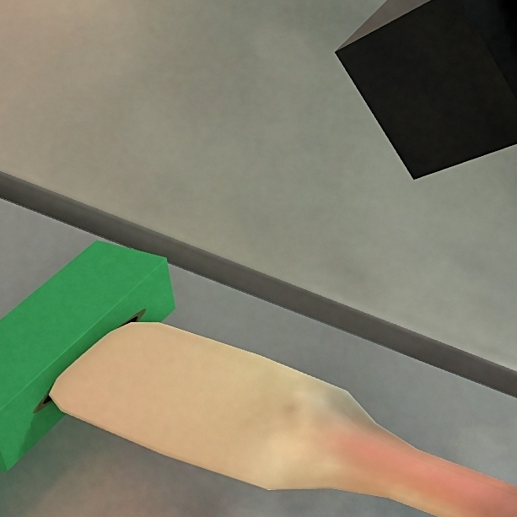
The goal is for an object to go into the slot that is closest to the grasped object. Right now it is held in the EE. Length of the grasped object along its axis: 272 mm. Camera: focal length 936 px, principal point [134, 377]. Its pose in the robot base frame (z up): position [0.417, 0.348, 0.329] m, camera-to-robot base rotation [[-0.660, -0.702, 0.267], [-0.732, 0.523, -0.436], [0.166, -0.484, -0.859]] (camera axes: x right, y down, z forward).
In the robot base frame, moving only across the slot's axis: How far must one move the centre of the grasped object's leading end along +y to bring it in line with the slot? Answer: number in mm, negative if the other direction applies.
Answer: -3
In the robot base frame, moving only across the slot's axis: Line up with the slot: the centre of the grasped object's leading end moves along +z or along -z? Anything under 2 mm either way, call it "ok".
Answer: -z
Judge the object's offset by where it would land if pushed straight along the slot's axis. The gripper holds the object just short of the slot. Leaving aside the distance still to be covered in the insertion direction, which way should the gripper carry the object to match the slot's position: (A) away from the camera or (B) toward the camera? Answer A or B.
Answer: A
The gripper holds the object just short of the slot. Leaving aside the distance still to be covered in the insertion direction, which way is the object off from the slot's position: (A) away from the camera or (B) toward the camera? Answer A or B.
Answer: B
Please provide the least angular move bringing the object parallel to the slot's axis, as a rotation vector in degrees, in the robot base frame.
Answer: [1, 0, 2]
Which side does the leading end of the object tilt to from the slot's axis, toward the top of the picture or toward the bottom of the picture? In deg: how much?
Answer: Up, 1 degree
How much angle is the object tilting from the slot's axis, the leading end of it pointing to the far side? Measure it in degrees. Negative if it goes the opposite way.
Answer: 1
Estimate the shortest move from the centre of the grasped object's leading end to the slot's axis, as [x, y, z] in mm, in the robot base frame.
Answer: [-1.5, -3.2, -4.1]
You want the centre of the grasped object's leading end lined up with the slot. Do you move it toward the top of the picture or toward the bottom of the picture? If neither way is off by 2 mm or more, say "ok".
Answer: ok
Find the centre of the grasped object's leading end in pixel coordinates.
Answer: [84, 354]
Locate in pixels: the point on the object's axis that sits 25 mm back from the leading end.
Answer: [143, 376]
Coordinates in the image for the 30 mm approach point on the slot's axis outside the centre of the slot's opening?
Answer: [165, 383]
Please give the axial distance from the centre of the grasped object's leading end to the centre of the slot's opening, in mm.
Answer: 0 mm
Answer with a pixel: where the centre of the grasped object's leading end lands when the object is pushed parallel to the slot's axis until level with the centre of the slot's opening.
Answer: [83, 354]
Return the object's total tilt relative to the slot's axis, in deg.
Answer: 2 degrees
